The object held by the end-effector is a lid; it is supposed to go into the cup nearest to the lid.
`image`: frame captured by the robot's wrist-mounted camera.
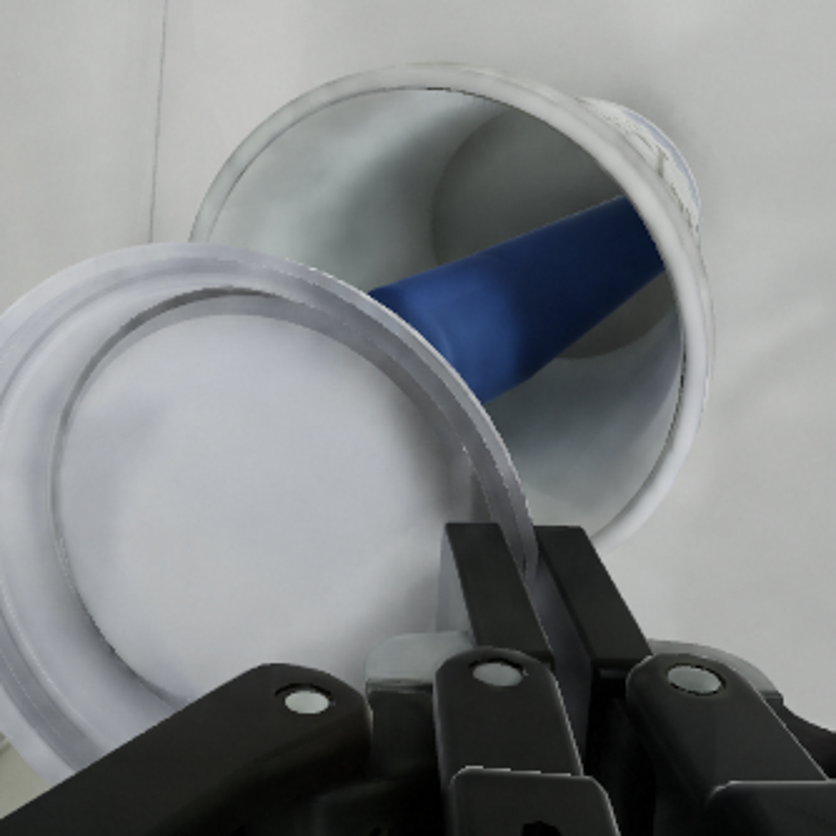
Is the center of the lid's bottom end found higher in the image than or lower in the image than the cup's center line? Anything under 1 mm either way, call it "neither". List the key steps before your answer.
Leading end at [260, 524], cup at [418, 342]
Gap along the axis ≈ 32.9 mm
Pushed straight in, it lands at [340, 454]
Its miss has a component of 121.8 px toward the bottom of the picture
Scale that way ≈ 5.64 px/mm
Offset = 121.8 / 5.64 = 21.6 mm
Answer: Lower
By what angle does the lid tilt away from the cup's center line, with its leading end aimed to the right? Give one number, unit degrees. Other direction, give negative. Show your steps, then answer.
Leading end at [260, 524]
20 mm back along its center line: [206, 574]
If it were straight, that would be at [198, 578]
The difference has a component of 7.3 px to the right
At about 6.64 px/mm, that's 7.3 / 6.64 = 1.1 mm
Its back end leans asin(1.1 / 20) = 3° that way, so its leading end points to the left
Answer: -3
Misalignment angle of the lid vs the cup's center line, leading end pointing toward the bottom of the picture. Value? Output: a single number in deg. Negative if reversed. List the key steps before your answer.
Leading end at [260, 524]
20 mm back along its center line: [206, 574]
If it were straight, that would be at [198, 578]
The difference has a component of 5.7 px toward the top of the picture
At about 6.7 px/mm, that's 5.7 / 6.7 = 0.9 mm
Its back end leans asin(0.9 / 20) = 3° that way, so its leading end points toward the bottom of the picture
Answer: 3
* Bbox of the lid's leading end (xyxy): [47, 283, 504, 751]
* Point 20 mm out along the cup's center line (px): [376, 375]
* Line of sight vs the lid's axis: 30 degrees
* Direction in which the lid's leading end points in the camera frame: [0.38, -0.19, 0.91]
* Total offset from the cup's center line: 25.4 mm
